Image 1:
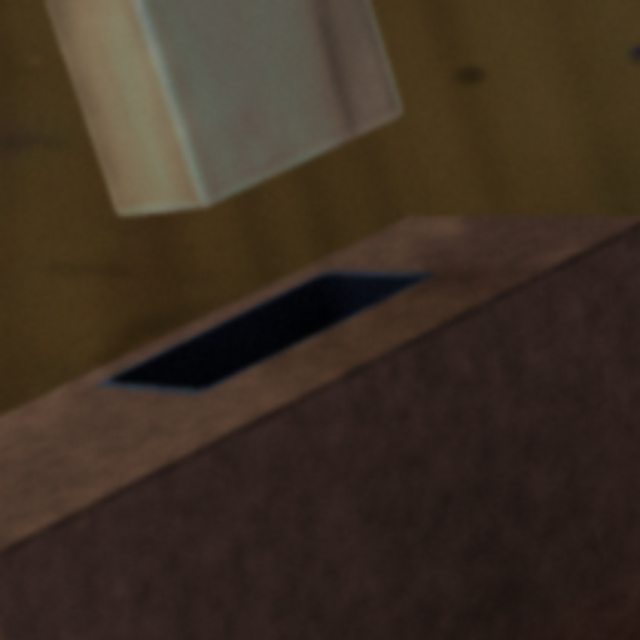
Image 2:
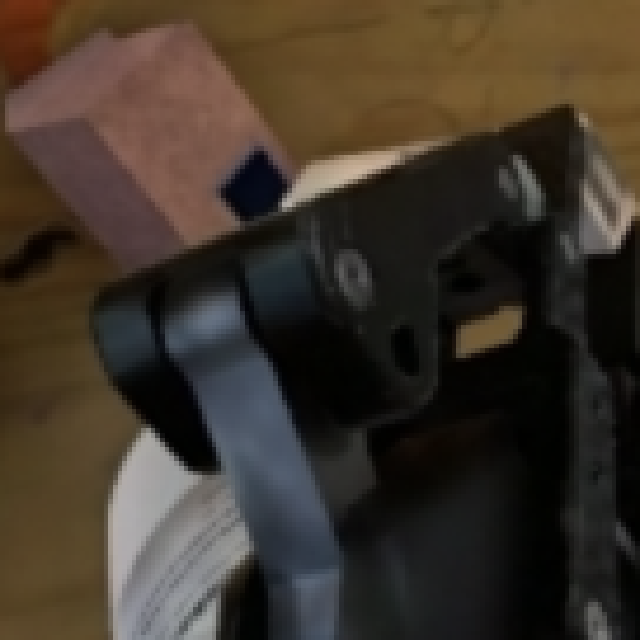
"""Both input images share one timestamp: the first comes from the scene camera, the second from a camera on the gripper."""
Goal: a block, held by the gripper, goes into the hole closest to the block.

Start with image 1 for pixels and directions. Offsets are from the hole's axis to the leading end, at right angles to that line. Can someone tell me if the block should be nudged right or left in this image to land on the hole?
It should be nudged left.
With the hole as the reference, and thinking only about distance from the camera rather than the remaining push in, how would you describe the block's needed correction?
Closer to the camera
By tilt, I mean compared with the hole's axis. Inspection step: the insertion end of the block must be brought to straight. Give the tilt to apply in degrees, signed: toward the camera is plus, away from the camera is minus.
-2°
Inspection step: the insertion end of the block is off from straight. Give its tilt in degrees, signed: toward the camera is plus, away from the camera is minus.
2°
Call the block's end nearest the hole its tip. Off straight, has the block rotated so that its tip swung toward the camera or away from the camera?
Toward the camera
